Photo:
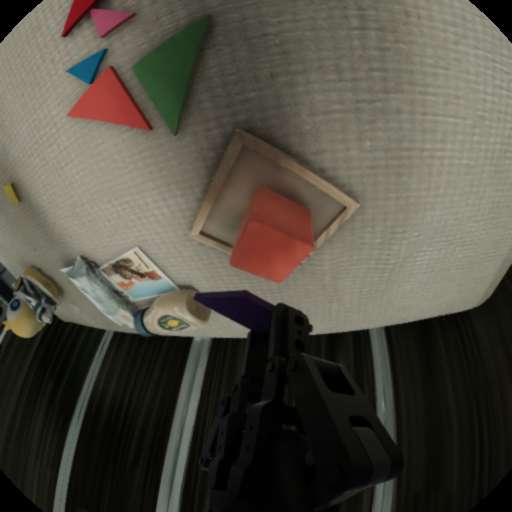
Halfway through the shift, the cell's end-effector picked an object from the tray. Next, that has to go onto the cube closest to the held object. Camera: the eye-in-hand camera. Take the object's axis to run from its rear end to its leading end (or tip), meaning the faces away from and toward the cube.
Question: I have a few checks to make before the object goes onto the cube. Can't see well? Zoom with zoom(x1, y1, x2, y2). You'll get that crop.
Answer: zoom(150, 180, 330, 360)
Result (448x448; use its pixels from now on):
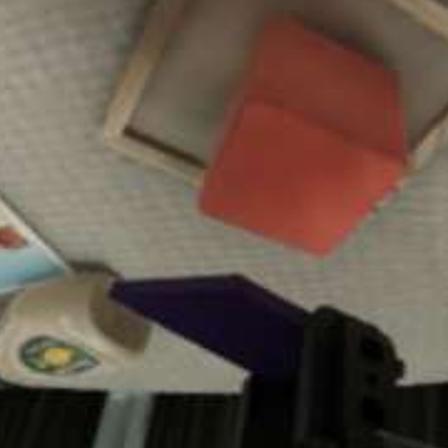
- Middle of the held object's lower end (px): (259, 324)
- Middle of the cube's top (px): (294, 192)
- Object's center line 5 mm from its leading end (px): (255, 338)
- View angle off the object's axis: 49.6°
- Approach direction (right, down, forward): [0.10, -0.71, 0.69]
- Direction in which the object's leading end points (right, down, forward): [0.20, -0.56, 0.80]
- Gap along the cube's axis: 47.3 mm
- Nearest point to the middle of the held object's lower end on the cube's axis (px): (282, 325)
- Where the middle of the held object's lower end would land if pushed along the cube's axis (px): (275, 193)

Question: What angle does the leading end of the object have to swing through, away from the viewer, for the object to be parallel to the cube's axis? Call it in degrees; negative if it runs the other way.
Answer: -10.4

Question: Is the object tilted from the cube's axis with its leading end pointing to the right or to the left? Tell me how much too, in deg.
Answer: Right, 6.1°

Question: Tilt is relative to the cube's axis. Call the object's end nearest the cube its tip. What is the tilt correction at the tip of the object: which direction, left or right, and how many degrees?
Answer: Left, 6.1°
